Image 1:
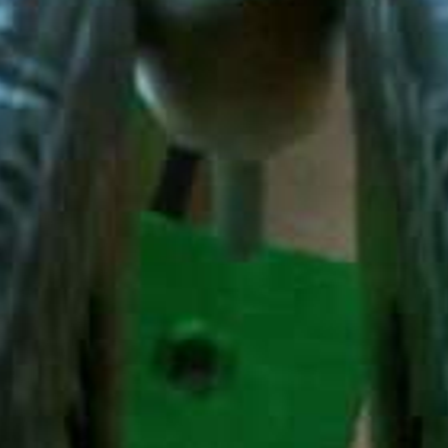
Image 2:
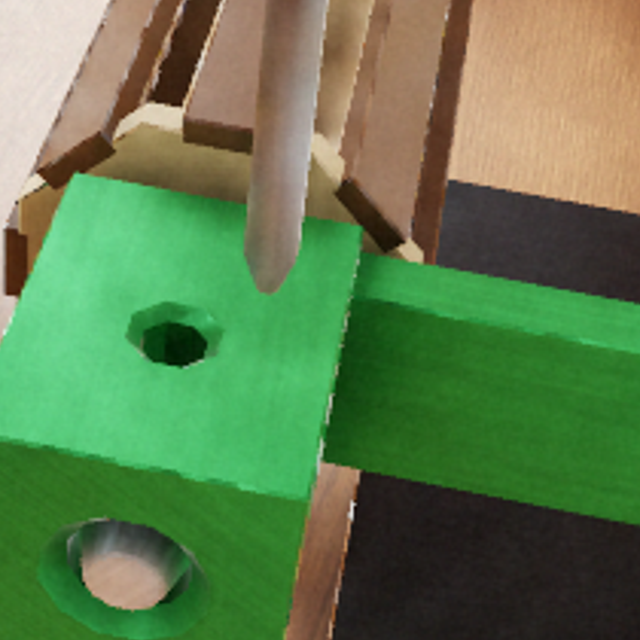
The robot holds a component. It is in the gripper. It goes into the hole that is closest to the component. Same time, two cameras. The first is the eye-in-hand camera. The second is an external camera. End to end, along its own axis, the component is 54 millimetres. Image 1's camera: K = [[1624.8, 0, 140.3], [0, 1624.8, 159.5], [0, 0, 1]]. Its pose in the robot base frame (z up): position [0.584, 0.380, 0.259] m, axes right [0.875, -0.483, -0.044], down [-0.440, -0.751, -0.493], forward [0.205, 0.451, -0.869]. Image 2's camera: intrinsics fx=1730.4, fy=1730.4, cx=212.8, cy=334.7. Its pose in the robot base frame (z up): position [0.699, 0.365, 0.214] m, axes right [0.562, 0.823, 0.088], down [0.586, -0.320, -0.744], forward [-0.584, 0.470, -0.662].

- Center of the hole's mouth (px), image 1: [193, 360]
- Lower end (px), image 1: [241, 255]
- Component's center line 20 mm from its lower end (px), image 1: [240, 152]
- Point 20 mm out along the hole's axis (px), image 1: [190, 267]
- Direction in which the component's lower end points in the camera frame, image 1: [0.06, 0.47, 0.88]
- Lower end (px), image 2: [267, 289]
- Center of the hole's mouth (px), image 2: [174, 334]
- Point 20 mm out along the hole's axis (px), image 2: [193, 142]
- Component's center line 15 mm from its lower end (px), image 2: [283, 134]
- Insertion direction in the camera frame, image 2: [-0.09, 0.74, 0.66]
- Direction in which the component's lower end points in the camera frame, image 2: [-0.06, 0.75, 0.65]
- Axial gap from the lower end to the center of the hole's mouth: 8.9 mm
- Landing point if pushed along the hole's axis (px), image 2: [255, 371]
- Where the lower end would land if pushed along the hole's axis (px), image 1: [240, 296]
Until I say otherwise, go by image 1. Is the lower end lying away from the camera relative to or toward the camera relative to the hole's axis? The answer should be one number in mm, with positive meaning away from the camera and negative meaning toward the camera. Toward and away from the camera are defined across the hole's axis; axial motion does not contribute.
+6.5
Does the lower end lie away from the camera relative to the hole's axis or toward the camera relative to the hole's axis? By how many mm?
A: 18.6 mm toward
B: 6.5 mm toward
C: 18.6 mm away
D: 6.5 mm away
D
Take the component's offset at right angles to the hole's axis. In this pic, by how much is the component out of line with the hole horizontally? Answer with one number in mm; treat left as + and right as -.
-4.5 mm
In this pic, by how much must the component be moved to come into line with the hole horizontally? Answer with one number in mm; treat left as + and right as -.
+4.5 mm
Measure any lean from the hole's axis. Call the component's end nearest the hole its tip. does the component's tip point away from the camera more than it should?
yes
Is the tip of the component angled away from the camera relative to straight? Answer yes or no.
yes
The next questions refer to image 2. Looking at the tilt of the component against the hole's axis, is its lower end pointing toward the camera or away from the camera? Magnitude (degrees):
0.5° toward
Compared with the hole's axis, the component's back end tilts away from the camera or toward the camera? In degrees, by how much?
0.5° away
